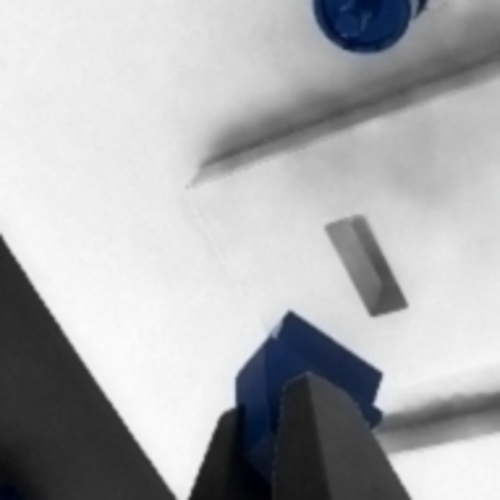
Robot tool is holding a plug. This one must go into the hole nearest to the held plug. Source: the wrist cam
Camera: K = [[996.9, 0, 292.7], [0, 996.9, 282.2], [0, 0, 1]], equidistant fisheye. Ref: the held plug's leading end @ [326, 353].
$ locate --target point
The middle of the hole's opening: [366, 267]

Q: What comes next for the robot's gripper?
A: Roll the plug 30° clockwise, as seen from its back end. Shift the plug 5.3 mm toward the camera. Then guide it straight in.
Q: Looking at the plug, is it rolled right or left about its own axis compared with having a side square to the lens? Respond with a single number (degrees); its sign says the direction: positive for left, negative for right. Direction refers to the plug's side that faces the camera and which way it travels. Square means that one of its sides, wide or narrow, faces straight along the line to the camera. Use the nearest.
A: -16
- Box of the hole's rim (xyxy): [322, 213, 409, 317]
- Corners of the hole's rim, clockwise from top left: [322, 225], [362, 213], [409, 307], [370, 317]
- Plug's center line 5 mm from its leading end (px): [318, 373]
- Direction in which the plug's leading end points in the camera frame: [0.26, -0.54, 0.80]
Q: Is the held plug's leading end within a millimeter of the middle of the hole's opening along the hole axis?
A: No
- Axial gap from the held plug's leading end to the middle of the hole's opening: 19.1 mm
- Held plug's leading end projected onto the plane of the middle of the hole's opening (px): [354, 289]
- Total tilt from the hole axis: 1°
